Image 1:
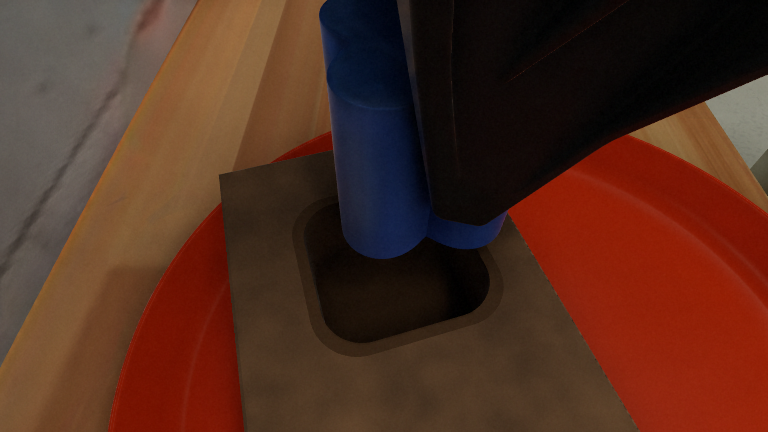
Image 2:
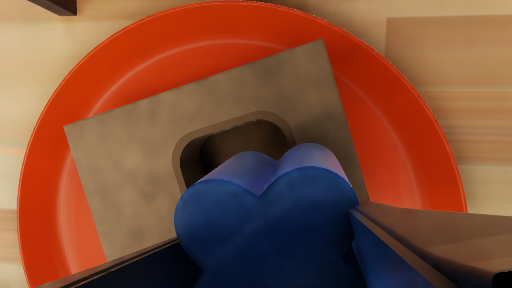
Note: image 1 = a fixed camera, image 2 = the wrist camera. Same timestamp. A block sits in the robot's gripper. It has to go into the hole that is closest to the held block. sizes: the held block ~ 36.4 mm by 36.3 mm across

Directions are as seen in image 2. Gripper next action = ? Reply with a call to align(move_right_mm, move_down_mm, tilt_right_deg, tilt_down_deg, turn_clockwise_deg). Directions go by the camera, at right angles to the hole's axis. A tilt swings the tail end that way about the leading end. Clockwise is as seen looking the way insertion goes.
align(-14.4, -5.3, 0, -2, -9)

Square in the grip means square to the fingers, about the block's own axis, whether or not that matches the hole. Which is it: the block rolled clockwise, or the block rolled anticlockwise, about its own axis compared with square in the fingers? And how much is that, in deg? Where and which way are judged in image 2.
5.6 degrees clockwise
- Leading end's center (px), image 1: (414, 190)
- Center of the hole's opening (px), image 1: (392, 254)
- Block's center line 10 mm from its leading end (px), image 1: (417, 160)
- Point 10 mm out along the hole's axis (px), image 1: (392, 227)
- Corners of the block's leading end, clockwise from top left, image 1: (332, 144), (469, 132), (512, 245), (345, 264)
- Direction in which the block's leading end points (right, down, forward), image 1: [-0.01, 0.61, 0.79]
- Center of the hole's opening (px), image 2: (240, 182)
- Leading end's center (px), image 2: (283, 204)
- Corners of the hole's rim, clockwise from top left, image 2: (172, 144), (278, 111), (311, 222), (205, 249)
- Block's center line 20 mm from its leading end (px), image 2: (278, 228)
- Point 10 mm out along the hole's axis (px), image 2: (234, 189)
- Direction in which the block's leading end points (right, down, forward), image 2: [0.15, -0.11, 0.98]
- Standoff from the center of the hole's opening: 5.4 mm
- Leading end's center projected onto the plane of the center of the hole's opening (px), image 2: (284, 200)
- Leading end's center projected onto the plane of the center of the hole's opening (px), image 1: (414, 204)

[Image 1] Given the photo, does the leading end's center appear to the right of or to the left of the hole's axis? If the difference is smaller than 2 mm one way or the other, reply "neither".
Right

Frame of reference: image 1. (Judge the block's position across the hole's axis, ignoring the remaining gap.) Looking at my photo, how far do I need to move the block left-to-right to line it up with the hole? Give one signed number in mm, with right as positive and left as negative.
-4.7 mm
